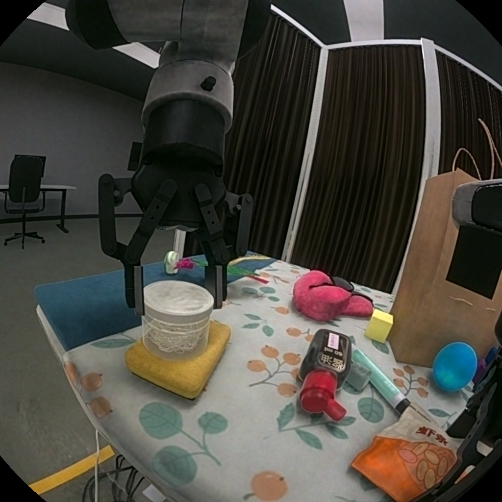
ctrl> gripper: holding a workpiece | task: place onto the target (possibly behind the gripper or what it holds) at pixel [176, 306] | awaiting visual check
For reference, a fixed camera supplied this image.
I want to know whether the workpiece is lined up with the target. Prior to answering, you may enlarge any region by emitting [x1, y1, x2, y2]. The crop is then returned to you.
[130, 240, 240, 350]
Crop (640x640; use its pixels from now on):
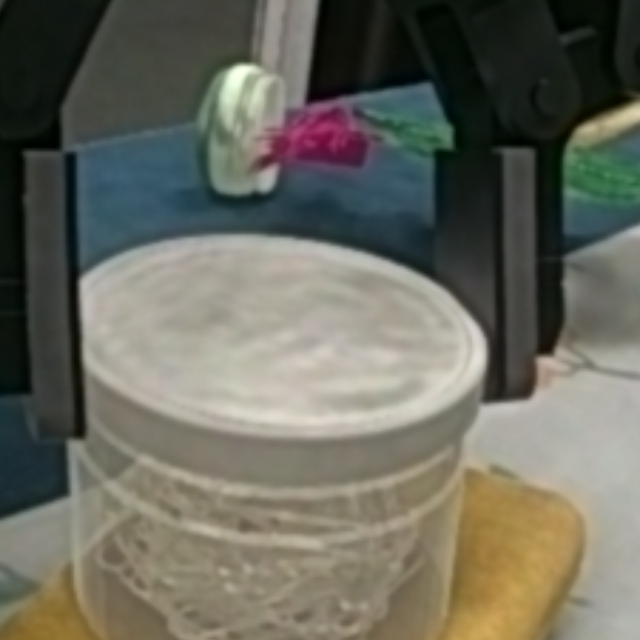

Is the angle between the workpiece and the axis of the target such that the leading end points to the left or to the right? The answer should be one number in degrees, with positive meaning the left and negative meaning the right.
0

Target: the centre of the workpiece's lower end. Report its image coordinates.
(272, 369)

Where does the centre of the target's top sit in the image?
(271, 385)

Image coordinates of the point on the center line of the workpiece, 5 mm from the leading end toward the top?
(274, 338)

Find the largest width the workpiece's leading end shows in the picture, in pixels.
421

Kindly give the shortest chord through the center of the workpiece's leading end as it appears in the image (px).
208

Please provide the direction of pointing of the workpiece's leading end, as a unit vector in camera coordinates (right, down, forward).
[-0.19, 0.96, 0.22]

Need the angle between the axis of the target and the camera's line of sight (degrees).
61

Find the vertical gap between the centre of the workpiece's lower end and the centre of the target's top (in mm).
2.6

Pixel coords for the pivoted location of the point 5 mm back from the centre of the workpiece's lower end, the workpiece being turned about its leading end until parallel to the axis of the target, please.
(274, 338)

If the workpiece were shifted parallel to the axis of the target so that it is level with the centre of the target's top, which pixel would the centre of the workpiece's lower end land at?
(271, 384)
